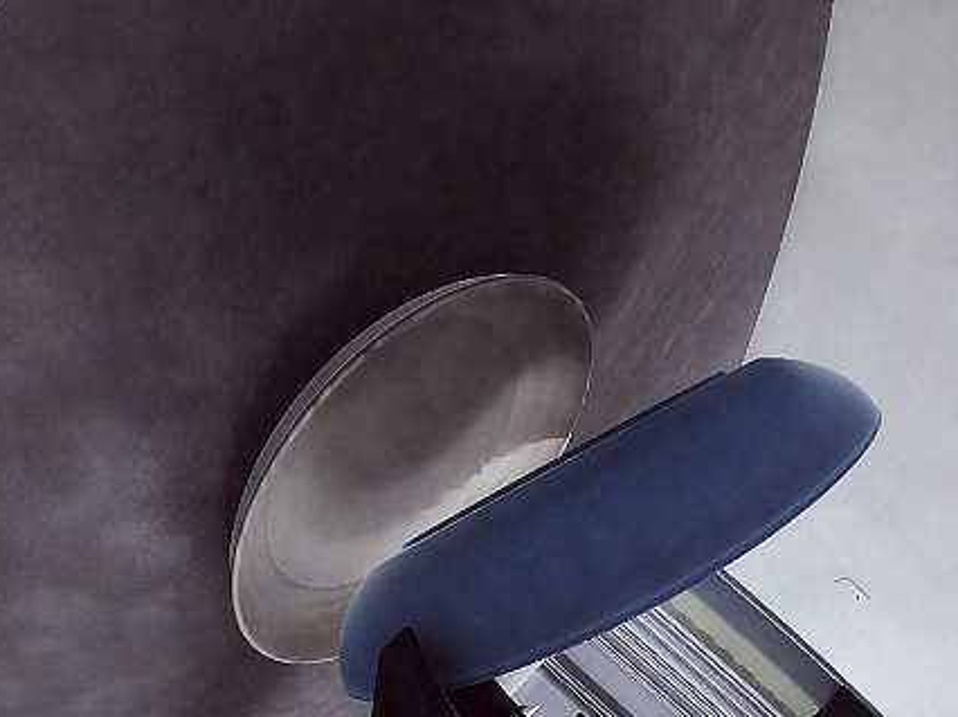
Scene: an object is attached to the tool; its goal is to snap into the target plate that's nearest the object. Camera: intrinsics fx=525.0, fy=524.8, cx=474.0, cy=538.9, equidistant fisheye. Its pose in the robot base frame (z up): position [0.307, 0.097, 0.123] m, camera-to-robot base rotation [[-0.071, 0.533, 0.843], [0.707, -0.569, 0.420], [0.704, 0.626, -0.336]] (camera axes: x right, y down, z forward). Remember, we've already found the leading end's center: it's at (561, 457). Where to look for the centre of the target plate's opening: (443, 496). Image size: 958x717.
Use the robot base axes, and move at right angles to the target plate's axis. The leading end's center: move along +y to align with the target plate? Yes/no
No

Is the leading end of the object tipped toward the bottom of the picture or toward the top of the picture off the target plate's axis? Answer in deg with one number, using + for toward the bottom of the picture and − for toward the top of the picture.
-22

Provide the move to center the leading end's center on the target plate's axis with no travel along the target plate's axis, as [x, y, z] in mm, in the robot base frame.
[48.4, -15.3, 0.0]

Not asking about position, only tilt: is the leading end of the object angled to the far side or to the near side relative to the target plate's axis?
Near side

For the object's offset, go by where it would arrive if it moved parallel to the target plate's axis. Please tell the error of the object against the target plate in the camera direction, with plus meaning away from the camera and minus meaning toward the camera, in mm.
-31.9 mm

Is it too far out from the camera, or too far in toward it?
Too far in toward the camera, 31.9 mm.

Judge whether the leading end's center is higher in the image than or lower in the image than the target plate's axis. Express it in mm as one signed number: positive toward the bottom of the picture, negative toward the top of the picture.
-39.5

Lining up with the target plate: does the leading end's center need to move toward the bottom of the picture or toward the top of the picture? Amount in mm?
Down, 39.5 mm

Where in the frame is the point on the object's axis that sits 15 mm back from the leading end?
(582, 496)

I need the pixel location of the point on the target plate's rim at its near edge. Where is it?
(302, 421)

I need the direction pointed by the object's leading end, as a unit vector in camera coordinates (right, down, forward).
[-0.48, -0.87, -0.05]

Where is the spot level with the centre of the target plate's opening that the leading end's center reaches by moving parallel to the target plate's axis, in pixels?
(477, 395)
